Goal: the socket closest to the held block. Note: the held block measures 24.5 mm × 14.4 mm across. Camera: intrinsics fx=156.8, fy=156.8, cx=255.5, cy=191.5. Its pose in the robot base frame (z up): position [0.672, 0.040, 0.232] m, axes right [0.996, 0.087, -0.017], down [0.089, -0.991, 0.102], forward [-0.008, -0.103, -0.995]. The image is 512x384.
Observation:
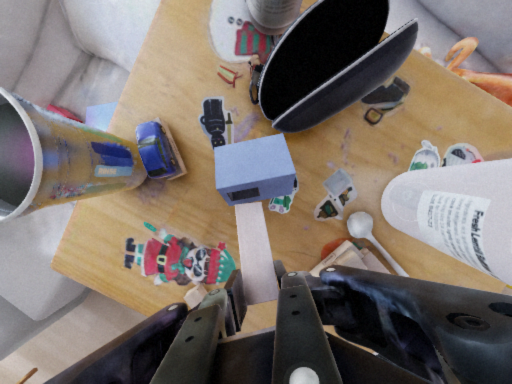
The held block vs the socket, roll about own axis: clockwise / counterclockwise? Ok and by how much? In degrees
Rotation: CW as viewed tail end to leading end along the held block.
clockwise, 12°
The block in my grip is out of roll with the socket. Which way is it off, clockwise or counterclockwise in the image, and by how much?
Clockwise, by 12°.
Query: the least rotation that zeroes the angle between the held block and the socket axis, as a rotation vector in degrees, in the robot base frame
[0, 0, 0]
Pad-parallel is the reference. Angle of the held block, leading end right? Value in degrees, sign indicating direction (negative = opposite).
3
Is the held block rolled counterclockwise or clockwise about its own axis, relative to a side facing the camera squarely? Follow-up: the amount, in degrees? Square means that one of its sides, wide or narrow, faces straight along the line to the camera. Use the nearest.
clockwise, 6°
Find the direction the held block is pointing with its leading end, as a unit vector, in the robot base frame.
[-0.24, 0.80, -0.55]
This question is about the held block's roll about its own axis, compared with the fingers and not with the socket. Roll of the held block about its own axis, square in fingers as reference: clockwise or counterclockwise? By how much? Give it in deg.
clockwise, 11°
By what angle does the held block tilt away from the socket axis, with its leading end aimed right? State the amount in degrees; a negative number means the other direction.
0
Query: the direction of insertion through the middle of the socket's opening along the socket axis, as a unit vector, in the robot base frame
[-0.23, 0.80, -0.55]
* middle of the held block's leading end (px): (247, 206)
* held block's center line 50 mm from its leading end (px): (256, 263)
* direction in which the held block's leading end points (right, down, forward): [-0.16, -0.87, 0.47]
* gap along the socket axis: 12 mm
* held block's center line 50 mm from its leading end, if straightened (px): (256, 263)
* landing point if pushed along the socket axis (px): (246, 194)
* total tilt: 1°
